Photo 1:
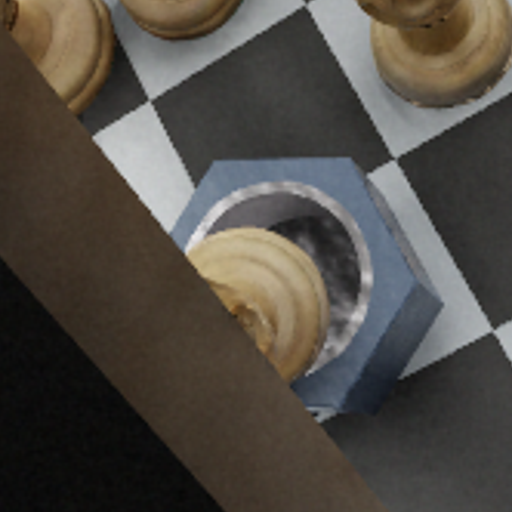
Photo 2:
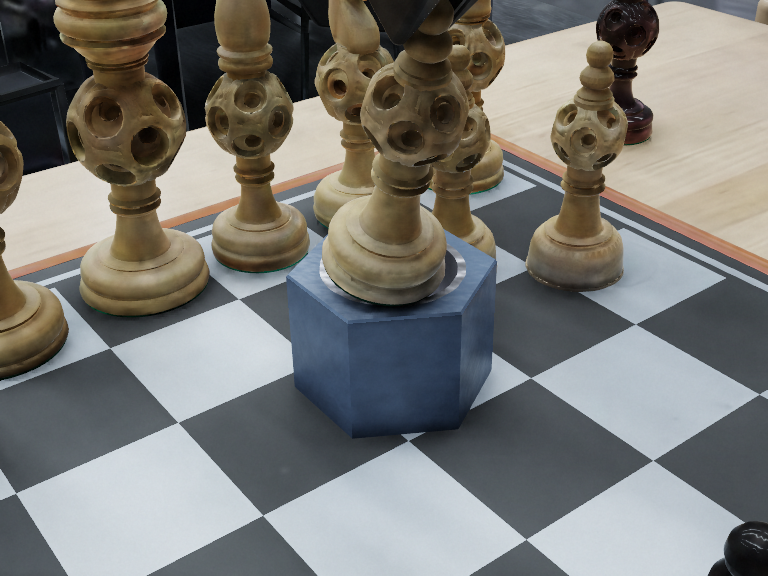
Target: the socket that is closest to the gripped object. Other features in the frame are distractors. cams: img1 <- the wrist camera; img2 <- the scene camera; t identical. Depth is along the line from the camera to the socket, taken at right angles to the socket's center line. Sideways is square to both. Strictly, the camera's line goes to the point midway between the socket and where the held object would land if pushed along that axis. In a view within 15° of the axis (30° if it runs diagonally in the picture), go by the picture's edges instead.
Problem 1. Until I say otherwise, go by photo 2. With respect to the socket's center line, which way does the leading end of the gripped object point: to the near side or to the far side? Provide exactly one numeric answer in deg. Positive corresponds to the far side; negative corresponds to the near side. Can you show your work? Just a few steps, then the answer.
If it were straight, the gripped object would be seen about 60° from end-on
It's seen about 47° from end-on
Its rear end leans 60 - 47 = 13° to the near side, so its leading end points to the far side
Answer: 13
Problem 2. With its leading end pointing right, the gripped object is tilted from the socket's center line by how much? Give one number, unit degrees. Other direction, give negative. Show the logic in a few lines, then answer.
Leading end at (383, 262)
50 mm back along its center line: (418, 76)
If it were straight, that would be at (379, 48)
The difference has a component of 38.2 px right
At about 5.06 px/mm, that's 38.2 / 5.06 = 7.5 mm
Its rear end leans asin(7.5 / 50) = 9° that way, so its leading end points left
Answer: -9
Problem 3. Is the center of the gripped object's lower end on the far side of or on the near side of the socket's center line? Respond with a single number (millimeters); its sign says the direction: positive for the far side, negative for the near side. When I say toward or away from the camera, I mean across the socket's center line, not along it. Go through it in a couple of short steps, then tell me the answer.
Photo 2: leading end at (383, 262), socket at (392, 266)
Photo 1: leading end at (247, 310), socket at (273, 279)
Let g be the gap along the axis, d the offset away from photo 2's camera, and s the offset to the right in photo 2
s ≈ -2.2 mm
In photo 2 it looks 1.0 mm out along the axis: 0.86 g + 0.51 d = 1.0
In photo 1 it looks 6.9 mm across the axis (down is positive): -0.94 d - 0.33 s = 6.9
Solving: g = 5.1 mm, d = -6.6 mm
Answer: -6.6
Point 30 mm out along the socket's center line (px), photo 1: (220, 251)
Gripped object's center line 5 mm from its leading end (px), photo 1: (242, 315)
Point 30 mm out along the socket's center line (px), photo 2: (391, 149)
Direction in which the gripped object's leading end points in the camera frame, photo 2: [-0.14, 0.70, 0.70]
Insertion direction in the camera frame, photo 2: [0.02, 0.85, 0.53]
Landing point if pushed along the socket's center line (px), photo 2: (383, 281)
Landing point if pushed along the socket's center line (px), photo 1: (256, 314)
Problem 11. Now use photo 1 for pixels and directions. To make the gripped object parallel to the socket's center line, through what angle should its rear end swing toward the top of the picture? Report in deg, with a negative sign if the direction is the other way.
10
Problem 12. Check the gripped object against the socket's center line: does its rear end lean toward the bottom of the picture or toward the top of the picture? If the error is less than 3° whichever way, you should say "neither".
Down
